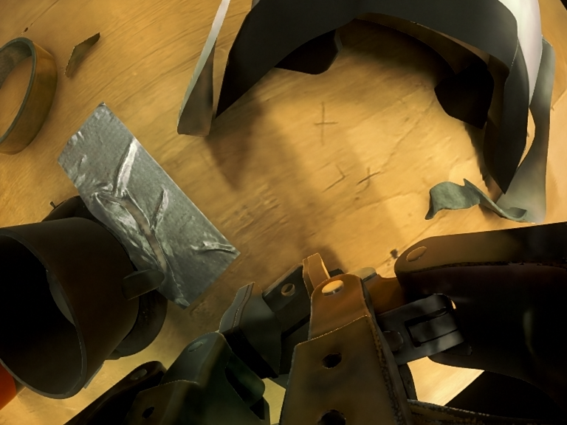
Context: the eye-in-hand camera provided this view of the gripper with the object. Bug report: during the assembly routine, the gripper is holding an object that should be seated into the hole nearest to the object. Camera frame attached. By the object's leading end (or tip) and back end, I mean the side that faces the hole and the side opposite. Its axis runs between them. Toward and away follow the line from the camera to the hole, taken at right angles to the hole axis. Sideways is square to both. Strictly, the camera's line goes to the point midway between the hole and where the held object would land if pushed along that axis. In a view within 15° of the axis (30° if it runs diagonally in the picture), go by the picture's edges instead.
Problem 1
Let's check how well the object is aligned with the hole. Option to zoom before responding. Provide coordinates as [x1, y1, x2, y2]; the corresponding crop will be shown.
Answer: [260, 260, 370, 370]
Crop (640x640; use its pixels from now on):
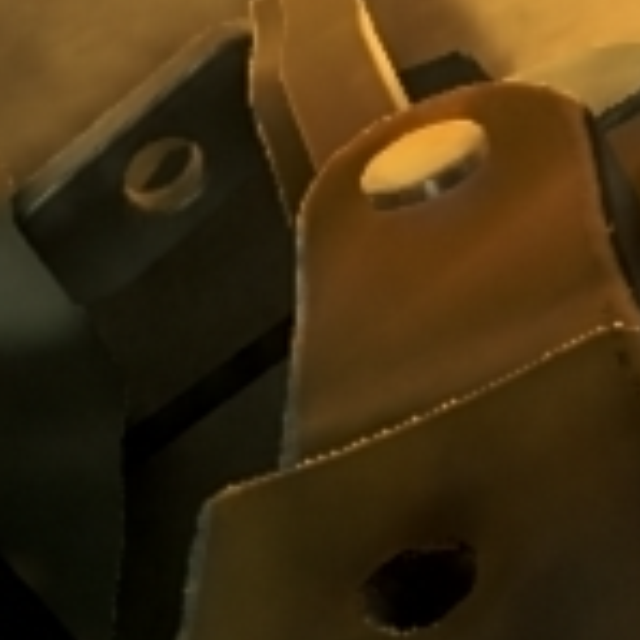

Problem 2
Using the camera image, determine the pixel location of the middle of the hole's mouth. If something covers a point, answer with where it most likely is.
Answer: (265, 352)

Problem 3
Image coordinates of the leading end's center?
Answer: (202, 209)

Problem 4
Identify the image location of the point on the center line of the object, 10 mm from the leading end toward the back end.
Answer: (113, 118)

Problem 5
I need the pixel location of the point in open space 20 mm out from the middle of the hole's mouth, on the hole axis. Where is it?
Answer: (91, 184)

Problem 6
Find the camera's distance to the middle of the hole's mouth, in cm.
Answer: 11.4 cm

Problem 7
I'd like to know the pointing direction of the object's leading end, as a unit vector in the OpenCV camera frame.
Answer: [0.59, 0.73, 0.34]

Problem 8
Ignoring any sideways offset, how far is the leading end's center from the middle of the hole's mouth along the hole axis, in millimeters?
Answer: 9.8 mm

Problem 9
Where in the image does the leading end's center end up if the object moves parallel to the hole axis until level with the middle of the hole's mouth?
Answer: (280, 288)

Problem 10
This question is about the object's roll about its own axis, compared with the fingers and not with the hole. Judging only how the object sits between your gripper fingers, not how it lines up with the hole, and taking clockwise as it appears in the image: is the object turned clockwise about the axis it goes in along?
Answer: No

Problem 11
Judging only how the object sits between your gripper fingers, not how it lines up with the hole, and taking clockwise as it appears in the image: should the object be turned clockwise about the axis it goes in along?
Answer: Yes

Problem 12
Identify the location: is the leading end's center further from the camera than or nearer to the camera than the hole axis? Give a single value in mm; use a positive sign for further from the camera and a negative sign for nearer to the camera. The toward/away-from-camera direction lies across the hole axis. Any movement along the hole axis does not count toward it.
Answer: 3.8

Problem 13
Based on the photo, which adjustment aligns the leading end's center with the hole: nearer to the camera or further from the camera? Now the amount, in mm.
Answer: Nearer, 3.8 mm

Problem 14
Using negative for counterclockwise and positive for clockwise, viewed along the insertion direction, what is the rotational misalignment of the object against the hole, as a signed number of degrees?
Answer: -5°

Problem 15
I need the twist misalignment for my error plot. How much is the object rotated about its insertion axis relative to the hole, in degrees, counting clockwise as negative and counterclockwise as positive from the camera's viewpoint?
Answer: 5°
